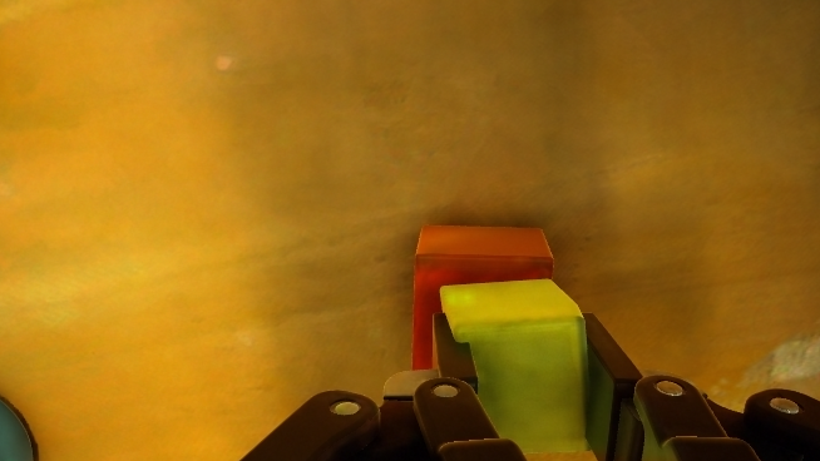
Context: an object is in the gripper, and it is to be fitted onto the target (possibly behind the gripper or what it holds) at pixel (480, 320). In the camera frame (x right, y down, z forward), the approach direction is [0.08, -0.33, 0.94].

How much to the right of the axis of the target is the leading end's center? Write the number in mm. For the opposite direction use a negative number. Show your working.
Leading end at (501, 337), target at (480, 320)
Gap along the axis ≈ 3.3 mm
Pushed straight on, it lands at (500, 332)
Its miss has a component of 18.5 px to the right
Scale that way ≈ 3.69 px/mm
Offset = 18.5 / 3.69 = 5.0 mm
=> 5.0
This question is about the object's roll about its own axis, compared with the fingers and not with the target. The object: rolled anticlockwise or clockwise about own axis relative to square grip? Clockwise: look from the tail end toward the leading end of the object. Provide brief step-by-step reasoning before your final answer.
Across its leading end, its midline runs from (447, 343) to (556, 332)
Square in the fingers, that would run from (446, 335) to (556, 340)
So it's rolled about 9° anticlockwise
=> Anticlockwise
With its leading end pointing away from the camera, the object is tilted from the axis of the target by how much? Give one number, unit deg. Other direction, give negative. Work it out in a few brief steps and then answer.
If it were straight, the object would be seen about 26° from end-on
It's seen about 25° from end-on
Its tail end leans 26 - 25 = 1° nearer to the camera, so its leading end points further from the camera
=> 1
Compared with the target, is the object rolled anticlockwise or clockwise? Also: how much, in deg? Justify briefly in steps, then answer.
Across its leading end, its midline runs from (447, 343) to (556, 332)
Matched to the target, that would run from (446, 335) to (556, 340)
So it's rolled about 9° anticlockwise
=> Anticlockwise, 9°
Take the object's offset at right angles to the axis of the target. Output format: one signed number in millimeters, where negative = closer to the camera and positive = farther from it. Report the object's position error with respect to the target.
4.4
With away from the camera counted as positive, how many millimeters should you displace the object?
-4.4 mm
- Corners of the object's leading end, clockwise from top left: (439, 285), (551, 272), (561, 388), (454, 398)
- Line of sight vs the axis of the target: 25°
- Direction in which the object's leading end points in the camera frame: [0.08, -0.31, 0.95]
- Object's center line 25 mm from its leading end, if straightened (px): (509, 385)
